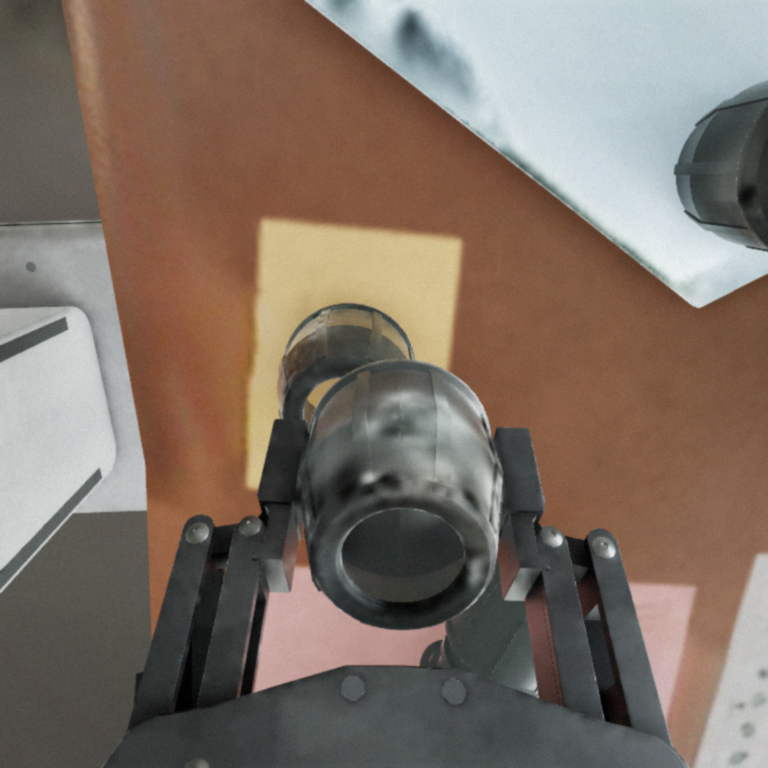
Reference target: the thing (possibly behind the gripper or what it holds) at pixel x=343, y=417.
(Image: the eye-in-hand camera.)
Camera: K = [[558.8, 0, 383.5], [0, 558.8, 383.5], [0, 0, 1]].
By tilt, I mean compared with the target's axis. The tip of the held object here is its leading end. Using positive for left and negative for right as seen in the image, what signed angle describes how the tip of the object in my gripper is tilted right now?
-2°

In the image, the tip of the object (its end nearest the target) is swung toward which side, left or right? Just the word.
right

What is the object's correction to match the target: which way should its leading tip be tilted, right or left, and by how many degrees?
Left, 2 degrees

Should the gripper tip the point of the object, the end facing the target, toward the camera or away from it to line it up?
Away from it

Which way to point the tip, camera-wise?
Away from the camera.

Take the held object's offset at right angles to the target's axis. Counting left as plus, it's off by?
-14.9 mm

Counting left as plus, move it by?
14.9 mm

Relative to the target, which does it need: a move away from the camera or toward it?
toward

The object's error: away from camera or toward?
Away from the camera.
